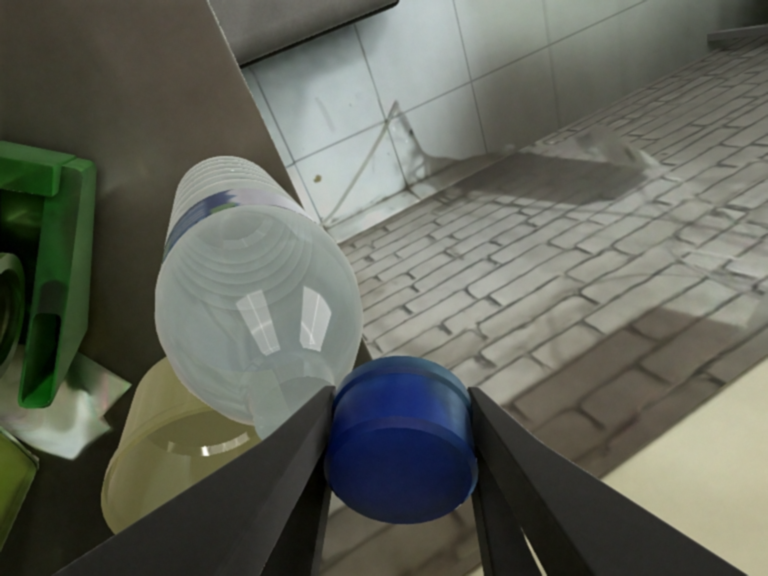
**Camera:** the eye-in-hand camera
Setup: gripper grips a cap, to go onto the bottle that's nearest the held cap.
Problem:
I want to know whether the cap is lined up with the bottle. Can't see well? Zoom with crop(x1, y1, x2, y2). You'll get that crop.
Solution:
crop(140, 190, 520, 570)
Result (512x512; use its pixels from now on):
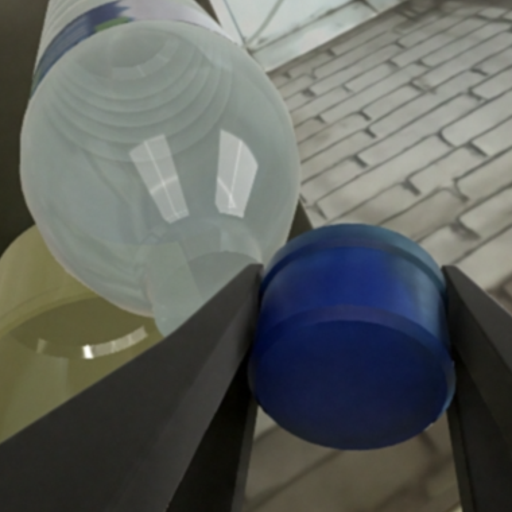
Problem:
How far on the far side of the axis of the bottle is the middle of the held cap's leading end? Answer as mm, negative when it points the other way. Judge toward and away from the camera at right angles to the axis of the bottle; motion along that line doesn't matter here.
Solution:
-5
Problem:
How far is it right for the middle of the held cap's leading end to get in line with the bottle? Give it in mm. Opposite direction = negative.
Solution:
-25
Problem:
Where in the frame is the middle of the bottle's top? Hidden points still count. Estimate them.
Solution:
(215, 302)
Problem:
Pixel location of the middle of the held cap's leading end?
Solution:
(352, 299)
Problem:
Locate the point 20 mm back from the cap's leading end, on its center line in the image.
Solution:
(350, 390)
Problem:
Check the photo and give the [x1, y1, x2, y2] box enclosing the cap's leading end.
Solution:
[260, 223, 447, 364]
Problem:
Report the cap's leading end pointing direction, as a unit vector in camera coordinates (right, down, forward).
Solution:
[0.06, -0.46, 0.88]
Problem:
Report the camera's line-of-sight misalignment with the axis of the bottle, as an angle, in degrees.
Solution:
40.1°
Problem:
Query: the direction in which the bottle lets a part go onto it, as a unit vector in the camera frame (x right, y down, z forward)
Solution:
[-0.38, -0.37, 0.85]
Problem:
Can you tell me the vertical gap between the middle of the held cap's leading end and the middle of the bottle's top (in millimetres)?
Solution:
24 mm
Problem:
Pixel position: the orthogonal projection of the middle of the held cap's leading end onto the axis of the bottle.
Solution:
(242, 383)
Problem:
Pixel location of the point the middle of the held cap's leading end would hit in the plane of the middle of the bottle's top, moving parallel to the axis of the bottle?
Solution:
(308, 233)
